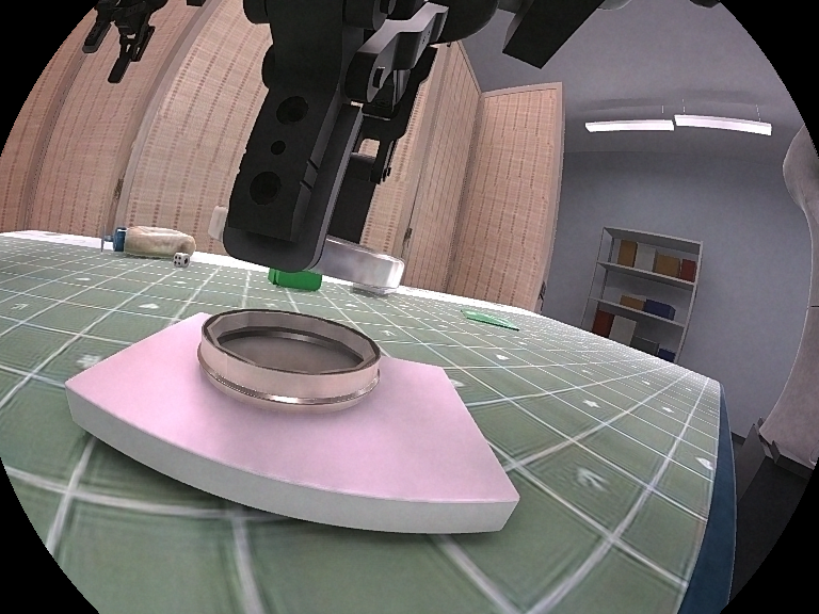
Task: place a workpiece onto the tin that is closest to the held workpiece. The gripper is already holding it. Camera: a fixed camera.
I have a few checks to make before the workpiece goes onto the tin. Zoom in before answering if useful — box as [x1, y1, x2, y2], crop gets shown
[130, 130, 420, 420]
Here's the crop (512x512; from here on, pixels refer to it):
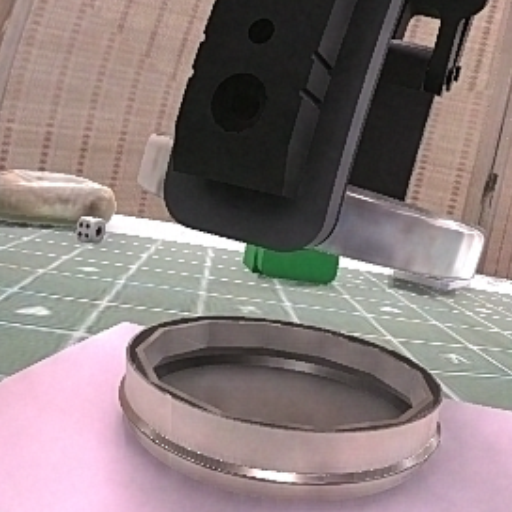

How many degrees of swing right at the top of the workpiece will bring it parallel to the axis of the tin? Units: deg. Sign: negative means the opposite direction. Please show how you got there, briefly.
Bottom at (307, 223)
10 mm back along its center line: (322, 172)
If it were straight, that would be at (318, 171)
The difference has a component of 4.7 px right
At about 5.21 px/mm, that's 4.7 / 5.21 = 0.9 mm
Its top leans asin(0.9 / 10) = 5° that way, so its bottom points left
=> -5
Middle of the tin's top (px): (286, 360)
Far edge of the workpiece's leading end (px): (310, 211)
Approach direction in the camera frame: [-0.23, 0.96, 0.15]
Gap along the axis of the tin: 27.1 mm
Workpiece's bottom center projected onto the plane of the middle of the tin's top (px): (284, 359)
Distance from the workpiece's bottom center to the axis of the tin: 0.6 mm
